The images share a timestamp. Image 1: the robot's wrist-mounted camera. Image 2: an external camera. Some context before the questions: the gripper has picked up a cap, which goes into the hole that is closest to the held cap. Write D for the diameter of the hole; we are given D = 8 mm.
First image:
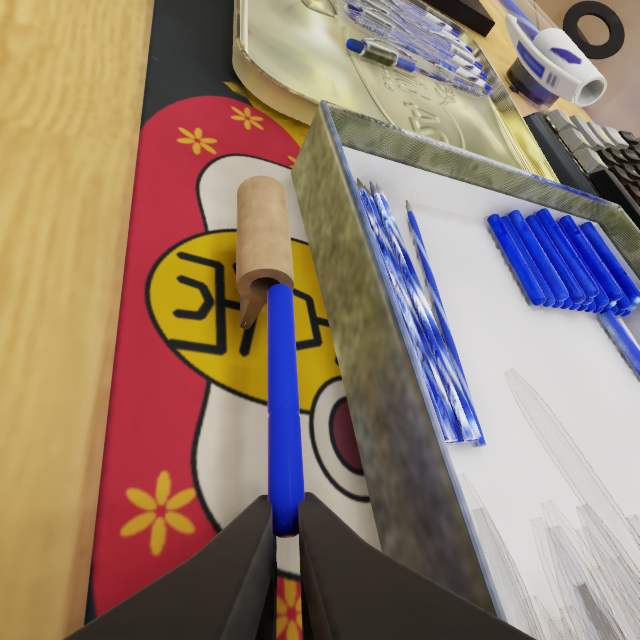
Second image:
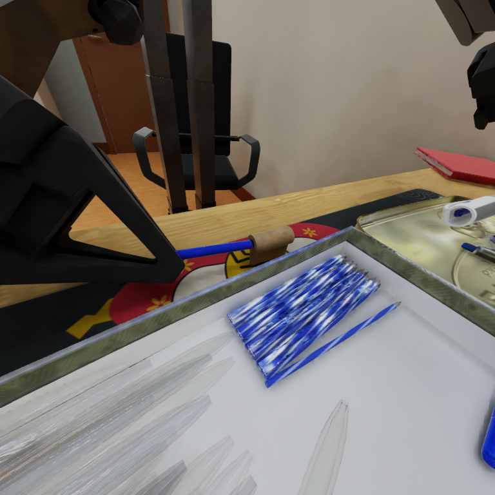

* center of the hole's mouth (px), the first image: (265, 286)
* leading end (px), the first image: (280, 292)
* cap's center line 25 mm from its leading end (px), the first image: (282, 377)
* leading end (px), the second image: (250, 244)
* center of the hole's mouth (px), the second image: (252, 244)
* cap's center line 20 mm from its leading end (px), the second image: (224, 248)
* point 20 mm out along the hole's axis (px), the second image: (227, 250)
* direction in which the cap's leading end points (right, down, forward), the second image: [0.90, -0.14, 0.42]
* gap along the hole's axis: 3 mm
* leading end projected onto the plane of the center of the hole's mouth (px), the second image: (254, 243)
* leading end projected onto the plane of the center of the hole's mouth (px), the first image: (279, 282)
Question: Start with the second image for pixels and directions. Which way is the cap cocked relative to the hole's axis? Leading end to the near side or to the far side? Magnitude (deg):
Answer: 1° to the far side
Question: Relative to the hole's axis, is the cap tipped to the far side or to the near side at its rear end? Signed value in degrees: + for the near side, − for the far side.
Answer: 1
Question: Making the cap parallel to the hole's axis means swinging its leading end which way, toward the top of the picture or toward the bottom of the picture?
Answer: up
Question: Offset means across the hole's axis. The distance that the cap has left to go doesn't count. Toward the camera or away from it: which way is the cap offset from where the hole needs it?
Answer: Toward
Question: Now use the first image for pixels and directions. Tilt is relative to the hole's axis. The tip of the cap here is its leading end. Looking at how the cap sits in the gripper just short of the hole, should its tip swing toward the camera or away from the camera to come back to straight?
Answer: Its tip should swing 5° toward the camera.
